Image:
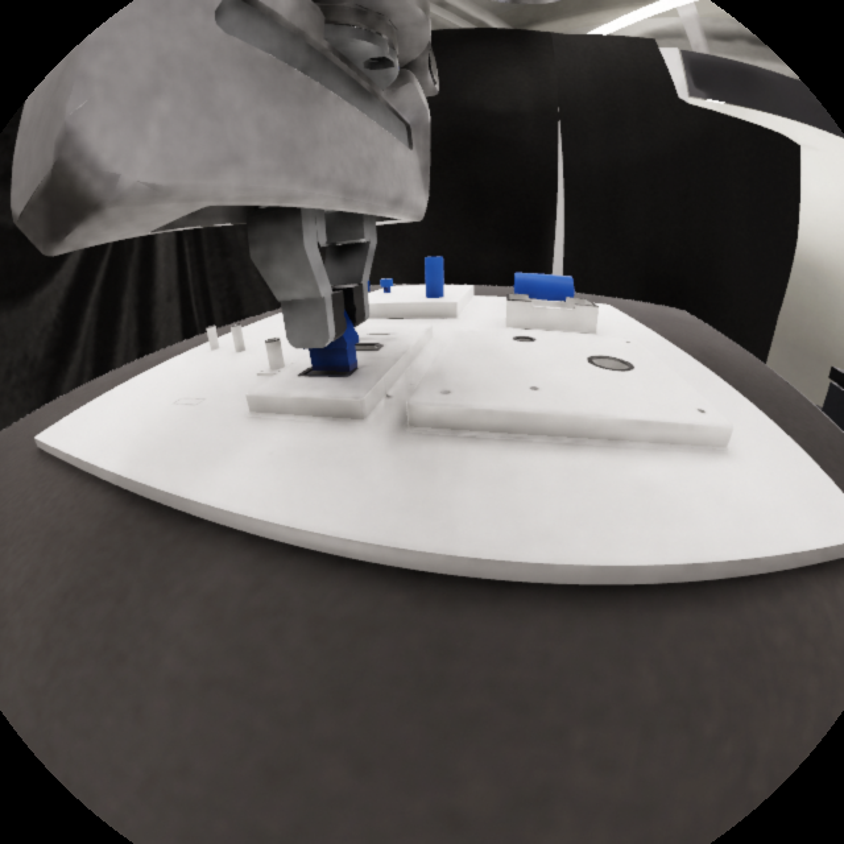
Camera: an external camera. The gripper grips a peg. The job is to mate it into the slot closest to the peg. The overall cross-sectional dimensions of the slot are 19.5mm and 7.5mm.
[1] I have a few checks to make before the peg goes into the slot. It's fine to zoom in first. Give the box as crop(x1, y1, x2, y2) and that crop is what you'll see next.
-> crop(260, 290, 400, 430)
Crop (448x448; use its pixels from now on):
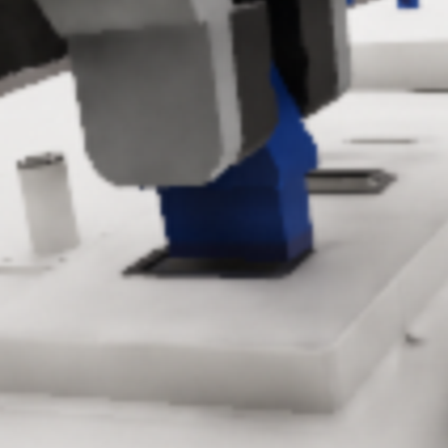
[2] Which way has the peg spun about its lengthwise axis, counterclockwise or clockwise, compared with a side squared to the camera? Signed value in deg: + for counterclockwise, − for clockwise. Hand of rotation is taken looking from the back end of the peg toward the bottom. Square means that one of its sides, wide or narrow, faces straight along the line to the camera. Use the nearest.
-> -35
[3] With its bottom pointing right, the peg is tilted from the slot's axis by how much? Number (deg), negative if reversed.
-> +2
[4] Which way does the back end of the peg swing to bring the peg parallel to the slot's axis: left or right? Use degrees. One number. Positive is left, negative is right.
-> -2
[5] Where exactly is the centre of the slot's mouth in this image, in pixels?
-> [216, 261]
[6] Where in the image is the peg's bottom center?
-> [240, 250]
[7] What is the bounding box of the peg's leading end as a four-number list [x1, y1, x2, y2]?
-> [168, 241, 315, 261]
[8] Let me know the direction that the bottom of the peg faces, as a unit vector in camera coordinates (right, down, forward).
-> [0.08, 0.88, 0.46]
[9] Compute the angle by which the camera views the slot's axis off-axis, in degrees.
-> 73 degrees
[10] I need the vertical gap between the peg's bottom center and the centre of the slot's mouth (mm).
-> 0.8 mm
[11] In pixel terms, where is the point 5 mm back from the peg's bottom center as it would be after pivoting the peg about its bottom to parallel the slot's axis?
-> [235, 213]
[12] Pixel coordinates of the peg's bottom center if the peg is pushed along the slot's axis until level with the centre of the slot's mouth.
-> [241, 256]
